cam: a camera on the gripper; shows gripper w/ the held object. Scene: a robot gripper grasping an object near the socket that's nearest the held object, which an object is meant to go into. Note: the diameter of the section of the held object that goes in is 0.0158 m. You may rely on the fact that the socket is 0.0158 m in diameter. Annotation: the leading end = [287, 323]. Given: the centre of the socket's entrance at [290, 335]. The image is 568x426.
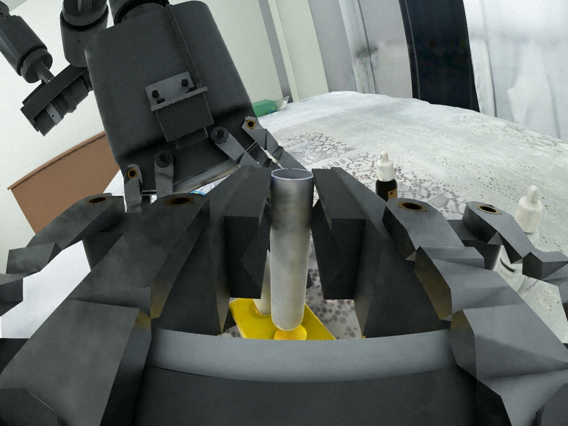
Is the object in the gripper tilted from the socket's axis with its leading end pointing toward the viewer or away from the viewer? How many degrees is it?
Toward, 4°
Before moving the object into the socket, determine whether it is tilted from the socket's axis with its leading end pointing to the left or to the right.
Left
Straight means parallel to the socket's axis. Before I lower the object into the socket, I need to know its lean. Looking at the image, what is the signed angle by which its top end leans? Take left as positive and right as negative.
-16°
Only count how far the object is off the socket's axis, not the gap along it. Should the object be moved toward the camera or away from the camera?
toward the camera
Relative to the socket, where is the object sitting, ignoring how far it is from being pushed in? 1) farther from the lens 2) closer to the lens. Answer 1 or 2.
1
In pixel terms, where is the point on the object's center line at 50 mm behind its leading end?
[290, 235]
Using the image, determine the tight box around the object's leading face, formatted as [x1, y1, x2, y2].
[273, 314, 300, 332]
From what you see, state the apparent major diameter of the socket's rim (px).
31 px
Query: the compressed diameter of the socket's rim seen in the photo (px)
25 px
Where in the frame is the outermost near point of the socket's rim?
[295, 348]
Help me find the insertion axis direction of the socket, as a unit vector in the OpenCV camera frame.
[0.23, 0.83, 0.51]
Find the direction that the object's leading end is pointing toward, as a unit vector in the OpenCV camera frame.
[-0.02, 0.92, 0.39]
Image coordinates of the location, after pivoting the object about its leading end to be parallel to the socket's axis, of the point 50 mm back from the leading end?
[258, 248]
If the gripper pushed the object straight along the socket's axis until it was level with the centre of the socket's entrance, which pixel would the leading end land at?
[289, 328]
